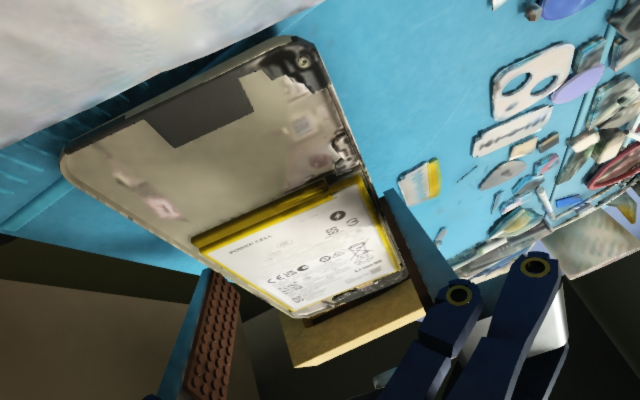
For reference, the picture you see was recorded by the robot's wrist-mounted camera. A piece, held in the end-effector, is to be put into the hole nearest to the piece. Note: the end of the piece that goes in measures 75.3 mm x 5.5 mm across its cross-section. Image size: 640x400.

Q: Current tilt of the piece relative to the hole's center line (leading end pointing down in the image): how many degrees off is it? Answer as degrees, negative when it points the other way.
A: +10
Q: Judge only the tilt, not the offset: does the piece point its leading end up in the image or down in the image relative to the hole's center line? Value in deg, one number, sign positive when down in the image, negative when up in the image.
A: +10
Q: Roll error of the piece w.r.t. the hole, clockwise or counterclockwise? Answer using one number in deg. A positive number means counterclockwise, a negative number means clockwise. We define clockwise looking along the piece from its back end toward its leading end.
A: -3
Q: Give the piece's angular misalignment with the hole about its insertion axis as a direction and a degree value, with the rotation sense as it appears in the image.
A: clockwise 3 deg
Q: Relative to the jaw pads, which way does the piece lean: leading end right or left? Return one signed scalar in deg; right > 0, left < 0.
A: -2
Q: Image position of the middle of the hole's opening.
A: (356,299)
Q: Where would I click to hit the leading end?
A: (351,297)
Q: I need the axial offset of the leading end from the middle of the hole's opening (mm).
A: 9 mm
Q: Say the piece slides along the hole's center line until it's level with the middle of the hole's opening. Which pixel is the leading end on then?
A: (356,298)
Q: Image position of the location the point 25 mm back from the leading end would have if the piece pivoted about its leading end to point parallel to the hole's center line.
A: (337,291)
